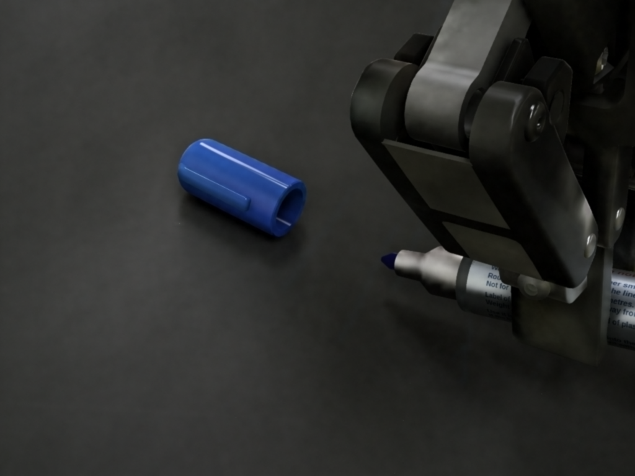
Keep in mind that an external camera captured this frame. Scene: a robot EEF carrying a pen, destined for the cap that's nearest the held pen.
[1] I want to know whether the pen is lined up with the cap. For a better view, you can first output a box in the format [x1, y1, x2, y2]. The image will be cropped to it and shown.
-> [250, 150, 500, 400]
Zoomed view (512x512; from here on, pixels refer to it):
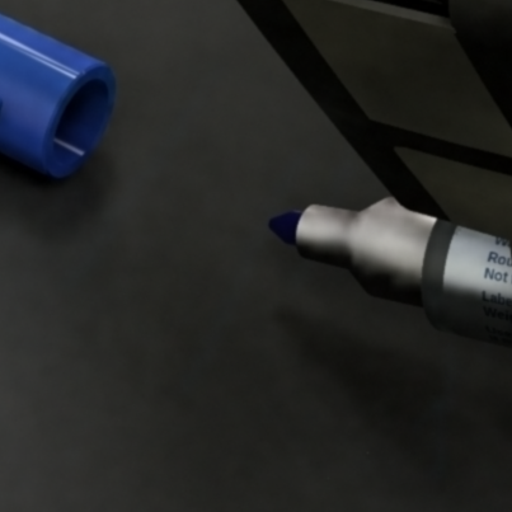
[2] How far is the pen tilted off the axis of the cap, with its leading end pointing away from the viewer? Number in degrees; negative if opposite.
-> 13
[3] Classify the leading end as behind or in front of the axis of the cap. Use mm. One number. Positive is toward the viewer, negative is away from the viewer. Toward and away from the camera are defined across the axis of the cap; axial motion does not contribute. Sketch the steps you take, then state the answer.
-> Leading end at (269, 223), cap at (81, 122)
Gap along the axis ≈ 31.9 mm
Pushed straight in, it lands at (74, 127)
Its miss has a component of 3.8 px toward the viewer
Scale that way ≈ 3.05 px/mm
Offset = 3.8 / 3.05 = 1.2 mm
Answer: 1.2
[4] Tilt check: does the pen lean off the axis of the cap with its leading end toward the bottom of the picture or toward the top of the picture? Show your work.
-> Leading end at (269, 223)
30 mm back along its center line: (473, 265)
If it were straight, that would be at (471, 321)
The difference has a component of 51.2 px toward the top of the picture
At about 7.97 px/mm, that's 51.2 / 7.97 = 6.4 mm
Its tail end leans asin(6.4 / 30) = 12° that way, so its leading end points toward the bottom of the picture
Answer: Down
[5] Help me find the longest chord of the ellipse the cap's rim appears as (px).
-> 94 px
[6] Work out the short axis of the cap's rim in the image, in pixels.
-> 40 px
